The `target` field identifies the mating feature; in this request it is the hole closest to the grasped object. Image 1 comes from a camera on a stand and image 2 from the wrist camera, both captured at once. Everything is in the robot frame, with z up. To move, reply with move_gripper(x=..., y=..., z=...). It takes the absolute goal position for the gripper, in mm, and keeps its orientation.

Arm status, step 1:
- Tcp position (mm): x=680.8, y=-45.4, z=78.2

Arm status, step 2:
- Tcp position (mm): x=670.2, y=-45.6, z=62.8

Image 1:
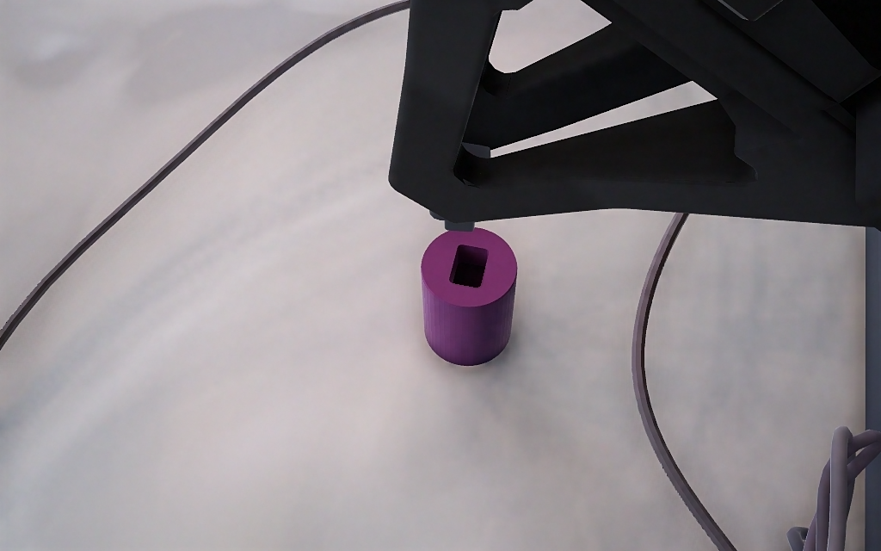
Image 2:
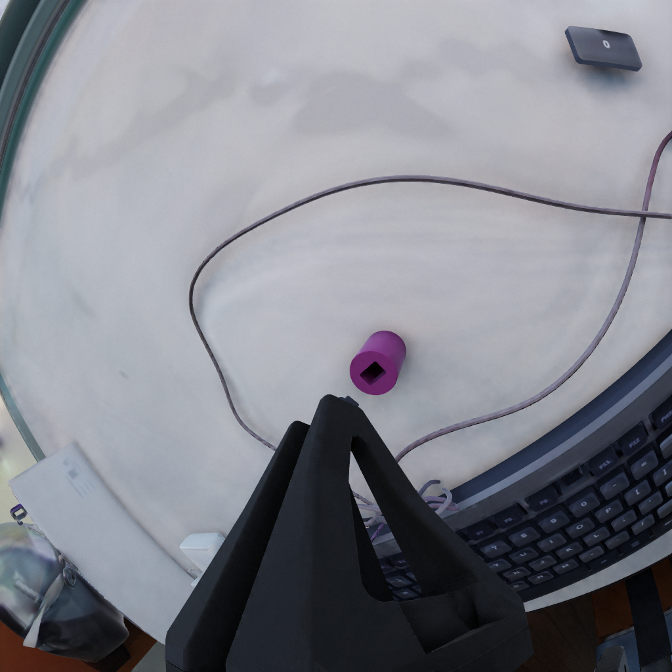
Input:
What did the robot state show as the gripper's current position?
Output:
x=670.2, y=-45.6, z=62.8
